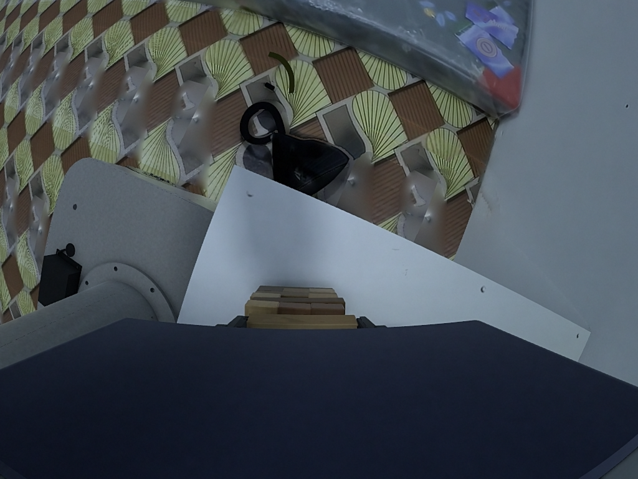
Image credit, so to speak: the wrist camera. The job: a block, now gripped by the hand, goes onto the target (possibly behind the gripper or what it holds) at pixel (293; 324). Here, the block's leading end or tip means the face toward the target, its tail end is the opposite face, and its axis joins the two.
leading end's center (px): [301, 329]
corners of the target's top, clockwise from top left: [276, 307], [311, 308], [310, 340], [276, 339]
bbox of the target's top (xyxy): [276, 307, 311, 340]
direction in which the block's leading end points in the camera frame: [-0.05, -0.20, 0.98]
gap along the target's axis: 7.7 mm
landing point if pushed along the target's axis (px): [301, 325]
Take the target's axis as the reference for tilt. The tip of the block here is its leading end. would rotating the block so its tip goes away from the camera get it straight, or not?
yes
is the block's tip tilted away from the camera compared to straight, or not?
no
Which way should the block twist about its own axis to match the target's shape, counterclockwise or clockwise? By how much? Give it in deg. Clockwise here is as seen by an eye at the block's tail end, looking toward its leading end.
clockwise, 1°
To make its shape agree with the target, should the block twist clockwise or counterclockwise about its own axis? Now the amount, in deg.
clockwise, 1°
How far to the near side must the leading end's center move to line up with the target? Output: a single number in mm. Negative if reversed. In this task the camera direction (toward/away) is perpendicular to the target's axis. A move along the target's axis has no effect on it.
0.5
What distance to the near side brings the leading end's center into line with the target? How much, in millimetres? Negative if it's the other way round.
0.5
